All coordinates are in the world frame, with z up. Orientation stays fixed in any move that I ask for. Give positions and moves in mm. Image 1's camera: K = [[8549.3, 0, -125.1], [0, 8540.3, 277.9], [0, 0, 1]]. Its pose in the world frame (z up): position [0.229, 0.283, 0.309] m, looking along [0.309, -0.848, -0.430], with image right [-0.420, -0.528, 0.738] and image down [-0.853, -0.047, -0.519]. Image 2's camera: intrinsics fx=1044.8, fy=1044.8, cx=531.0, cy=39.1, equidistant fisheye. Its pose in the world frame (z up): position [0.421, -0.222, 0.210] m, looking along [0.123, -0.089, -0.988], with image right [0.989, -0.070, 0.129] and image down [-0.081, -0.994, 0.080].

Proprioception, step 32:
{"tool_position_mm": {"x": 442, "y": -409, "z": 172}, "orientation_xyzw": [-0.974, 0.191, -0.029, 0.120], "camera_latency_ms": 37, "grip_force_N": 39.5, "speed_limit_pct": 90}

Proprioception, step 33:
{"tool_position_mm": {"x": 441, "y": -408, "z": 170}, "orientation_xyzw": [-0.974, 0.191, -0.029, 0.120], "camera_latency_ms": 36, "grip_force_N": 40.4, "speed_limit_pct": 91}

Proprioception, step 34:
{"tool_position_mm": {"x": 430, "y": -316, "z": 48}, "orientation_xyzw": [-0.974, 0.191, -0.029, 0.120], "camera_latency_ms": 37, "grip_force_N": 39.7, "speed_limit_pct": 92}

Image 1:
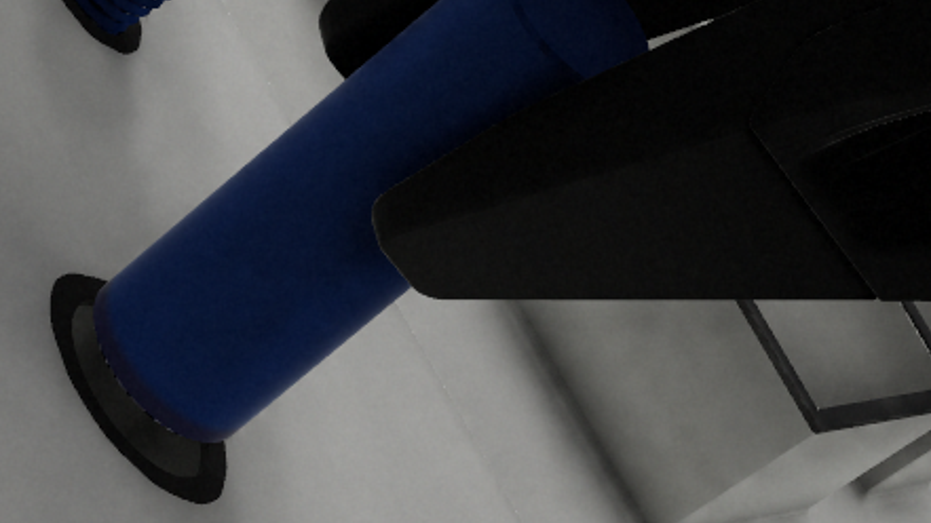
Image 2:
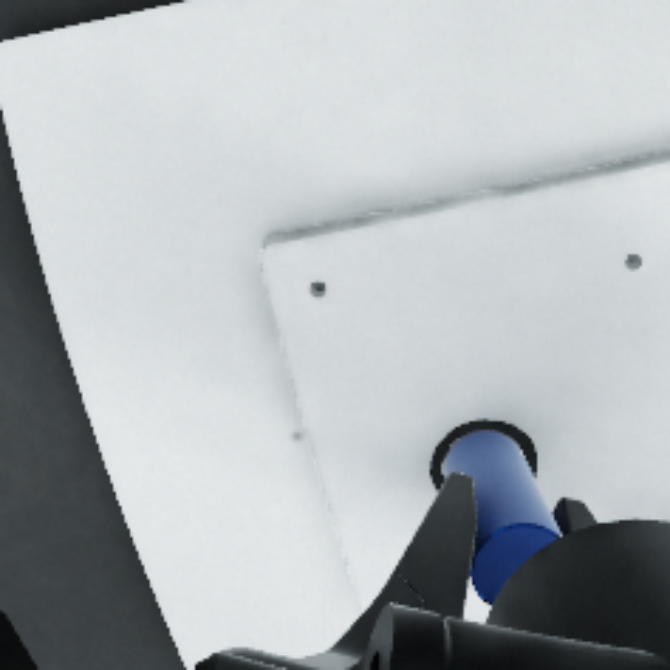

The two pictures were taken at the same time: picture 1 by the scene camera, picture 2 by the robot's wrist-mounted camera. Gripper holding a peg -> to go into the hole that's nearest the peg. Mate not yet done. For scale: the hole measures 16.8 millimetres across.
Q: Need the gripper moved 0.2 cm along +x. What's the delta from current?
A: {"x": 2, "y": 0, "z": 0}
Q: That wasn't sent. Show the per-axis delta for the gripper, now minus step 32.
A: {"x": -12, "y": 93, "z": -124}
